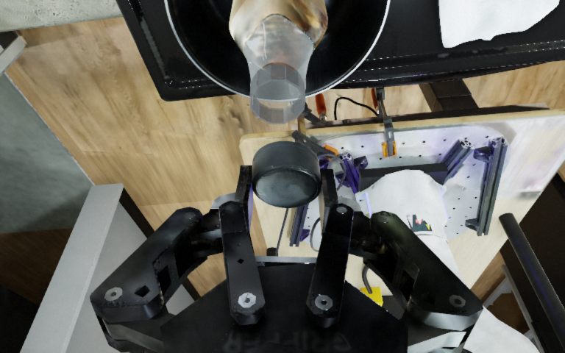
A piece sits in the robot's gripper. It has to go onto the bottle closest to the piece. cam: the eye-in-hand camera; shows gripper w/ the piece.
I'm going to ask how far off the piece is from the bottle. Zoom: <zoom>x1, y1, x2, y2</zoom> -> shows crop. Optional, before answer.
<zoom>190, 70, 360, 240</zoom>
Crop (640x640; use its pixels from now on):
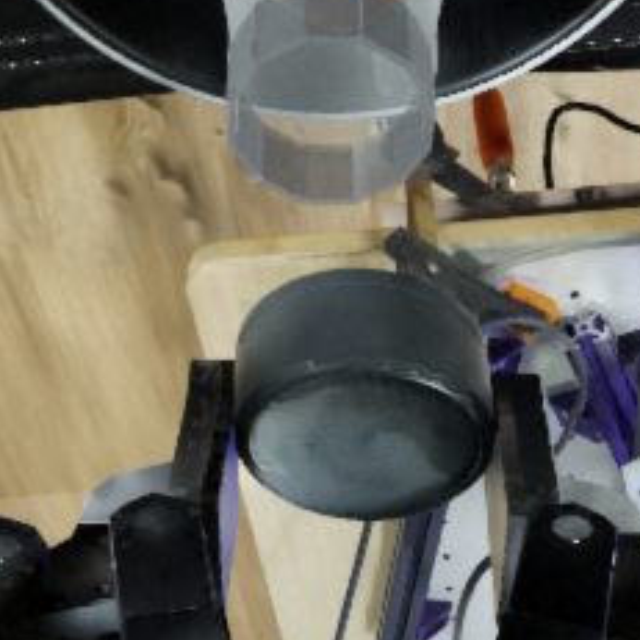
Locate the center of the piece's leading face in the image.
[361, 354]
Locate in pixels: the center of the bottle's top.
[330, 125]
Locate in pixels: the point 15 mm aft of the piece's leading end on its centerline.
[363, 427]
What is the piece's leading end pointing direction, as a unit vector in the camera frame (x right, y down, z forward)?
[-0.01, -0.76, 0.64]
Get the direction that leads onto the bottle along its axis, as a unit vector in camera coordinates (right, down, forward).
[-0.01, -0.76, 0.65]
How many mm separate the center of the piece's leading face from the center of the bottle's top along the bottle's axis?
32.2 mm
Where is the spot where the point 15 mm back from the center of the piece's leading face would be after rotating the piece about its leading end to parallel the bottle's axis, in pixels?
[363, 427]
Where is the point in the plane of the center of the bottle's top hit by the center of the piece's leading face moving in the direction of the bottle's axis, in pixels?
[358, 218]
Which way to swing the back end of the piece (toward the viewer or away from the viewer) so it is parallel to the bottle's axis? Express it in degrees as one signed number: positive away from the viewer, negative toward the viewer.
-1
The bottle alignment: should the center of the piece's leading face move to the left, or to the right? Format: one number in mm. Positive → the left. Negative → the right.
4.4
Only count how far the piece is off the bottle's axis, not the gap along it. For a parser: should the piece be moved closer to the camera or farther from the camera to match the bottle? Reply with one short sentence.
It should be moved closer to the camera.
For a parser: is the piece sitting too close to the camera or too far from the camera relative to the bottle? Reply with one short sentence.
It is too far from the camera.
